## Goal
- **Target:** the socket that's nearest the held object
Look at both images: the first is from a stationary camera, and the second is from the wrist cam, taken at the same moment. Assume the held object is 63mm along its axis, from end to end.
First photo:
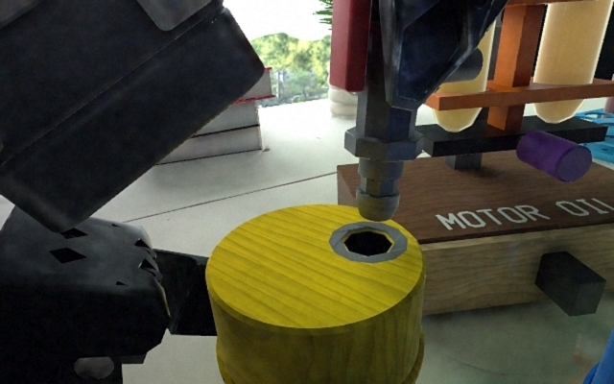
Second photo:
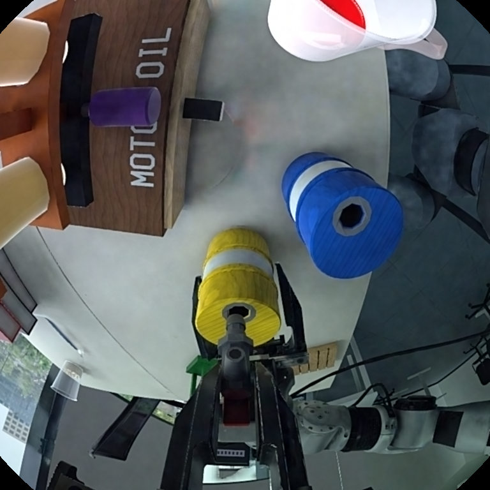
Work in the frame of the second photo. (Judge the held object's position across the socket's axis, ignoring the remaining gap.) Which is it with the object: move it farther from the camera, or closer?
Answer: Move it farther from the camera, 3.1 mm.
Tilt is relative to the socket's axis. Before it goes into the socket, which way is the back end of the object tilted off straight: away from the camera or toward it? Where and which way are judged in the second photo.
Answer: The back end is tilted 5° toward the camera.
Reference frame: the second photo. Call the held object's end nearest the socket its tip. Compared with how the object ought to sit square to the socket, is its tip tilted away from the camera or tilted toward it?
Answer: Away from the camera
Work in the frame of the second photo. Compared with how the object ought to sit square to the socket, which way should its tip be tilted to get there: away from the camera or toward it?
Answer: Toward it
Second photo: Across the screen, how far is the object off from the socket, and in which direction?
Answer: 2.0 mm to the left
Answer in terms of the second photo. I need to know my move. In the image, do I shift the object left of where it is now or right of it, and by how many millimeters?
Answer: Right of it, 2.0 mm
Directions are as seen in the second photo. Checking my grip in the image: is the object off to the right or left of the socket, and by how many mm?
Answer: Left, 2.0 mm
